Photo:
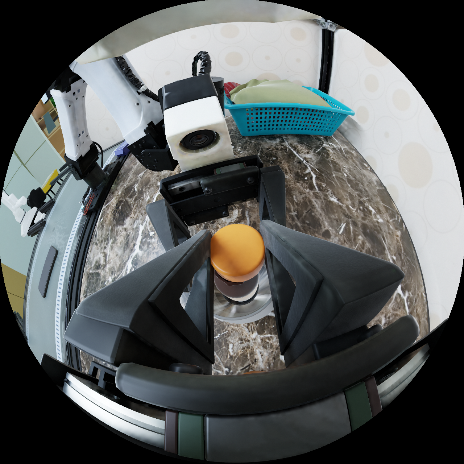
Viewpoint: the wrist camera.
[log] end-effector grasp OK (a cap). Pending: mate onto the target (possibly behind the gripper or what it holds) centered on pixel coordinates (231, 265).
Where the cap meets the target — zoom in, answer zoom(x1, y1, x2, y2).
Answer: zoom(190, 200, 290, 300)
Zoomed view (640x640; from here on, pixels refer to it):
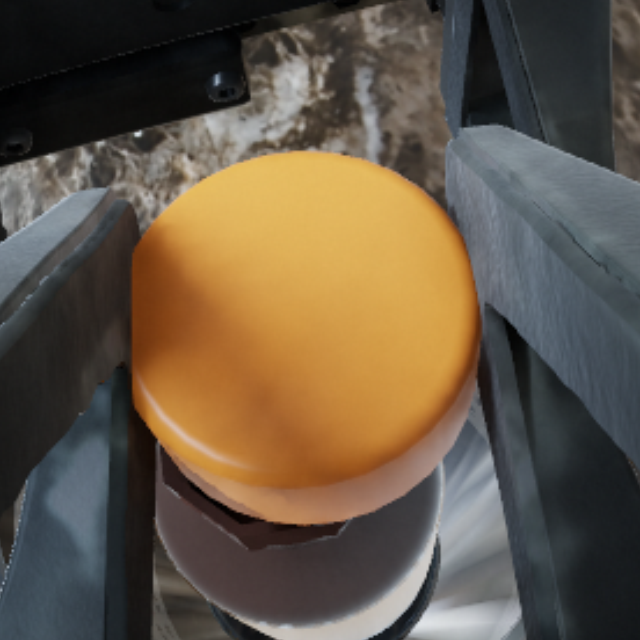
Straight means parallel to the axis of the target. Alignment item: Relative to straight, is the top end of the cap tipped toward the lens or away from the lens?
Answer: The top end is tipped 4° away from the lens.
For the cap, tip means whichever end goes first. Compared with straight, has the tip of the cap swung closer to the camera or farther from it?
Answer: closer
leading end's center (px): (308, 362)
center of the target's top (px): (268, 421)
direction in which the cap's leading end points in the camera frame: [0.14, 0.52, 0.84]
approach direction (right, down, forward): [0.11, 0.46, 0.88]
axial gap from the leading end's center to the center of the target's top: 16.5 mm
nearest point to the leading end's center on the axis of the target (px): (248, 376)
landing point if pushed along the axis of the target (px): (320, 408)
